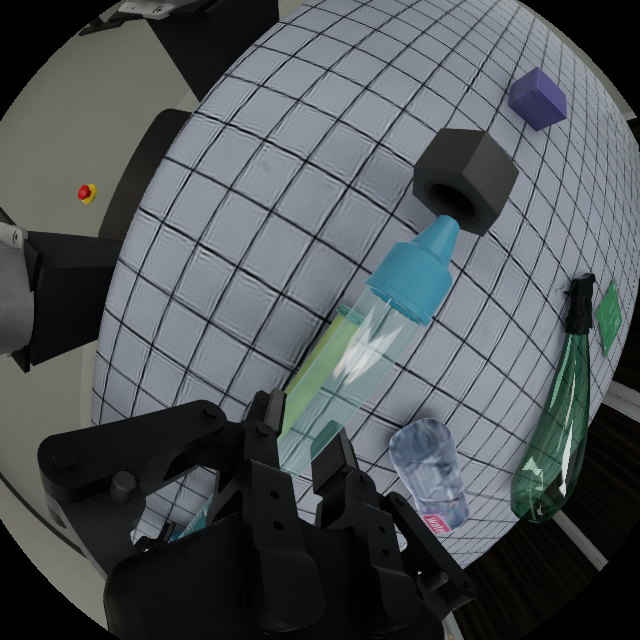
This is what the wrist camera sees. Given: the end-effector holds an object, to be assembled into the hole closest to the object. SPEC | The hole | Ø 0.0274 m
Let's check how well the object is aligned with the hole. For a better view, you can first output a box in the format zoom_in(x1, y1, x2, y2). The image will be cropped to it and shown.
zoom_in(320, 130, 550, 360)
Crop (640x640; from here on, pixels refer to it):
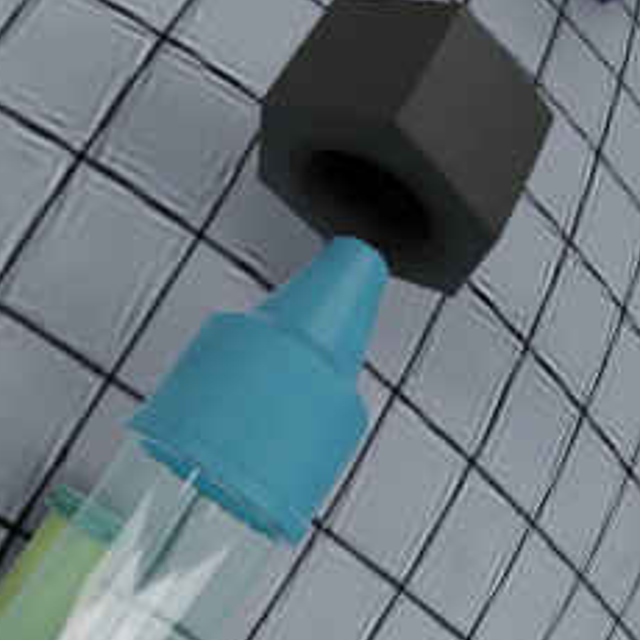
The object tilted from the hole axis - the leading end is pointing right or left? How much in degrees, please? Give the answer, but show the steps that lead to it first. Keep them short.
Leading end at [361, 255]
50 mm back along its center line: [200, 500]
If it were straight, that would be at [203, 502]
The difference has a component of 4.1 px left
At about 6.41 px/mm, that's 4.1 / 6.41 = 0.6 mm
Its tail end leans asin(0.6 / 50) = 1° that way, so its leading end points right
Answer: Right, 1°
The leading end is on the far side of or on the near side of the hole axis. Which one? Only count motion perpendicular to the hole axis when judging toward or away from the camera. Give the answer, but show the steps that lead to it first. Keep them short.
Leading end at [361, 255], hole at [366, 203]
Gap along the axis ≈ 14.4 mm
Pushed straight in, it lands at [397, 195]
Its miss has a component of 23.3 px to the near side
Scale that way ≈ 2.78 px/mm
Offset = 23.3 / 2.78 = 8.4 mm
Answer: Near side
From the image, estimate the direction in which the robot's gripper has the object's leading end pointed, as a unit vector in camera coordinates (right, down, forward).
[0.57, -0.81, -0.12]
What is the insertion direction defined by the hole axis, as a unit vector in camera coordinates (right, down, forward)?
[0.56, -0.82, -0.12]
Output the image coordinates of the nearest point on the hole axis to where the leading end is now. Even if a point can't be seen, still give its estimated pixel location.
[331, 260]
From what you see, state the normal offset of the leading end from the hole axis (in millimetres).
9.3 mm
